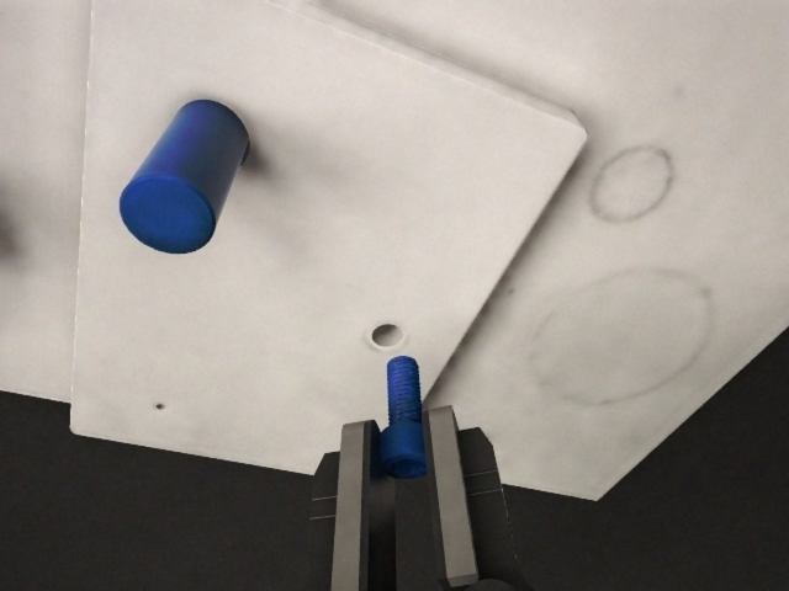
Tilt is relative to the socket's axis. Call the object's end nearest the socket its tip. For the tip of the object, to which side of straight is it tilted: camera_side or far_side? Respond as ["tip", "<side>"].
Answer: ["tip", "camera_side"]
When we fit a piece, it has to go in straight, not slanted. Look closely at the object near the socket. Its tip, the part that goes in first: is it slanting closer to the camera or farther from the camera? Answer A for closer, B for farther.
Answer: A
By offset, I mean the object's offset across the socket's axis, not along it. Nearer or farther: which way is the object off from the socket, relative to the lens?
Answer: Nearer
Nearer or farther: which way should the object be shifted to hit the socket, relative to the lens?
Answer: Farther
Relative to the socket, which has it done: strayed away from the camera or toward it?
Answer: toward
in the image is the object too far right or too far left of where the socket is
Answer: too far right
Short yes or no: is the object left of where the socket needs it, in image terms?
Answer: No
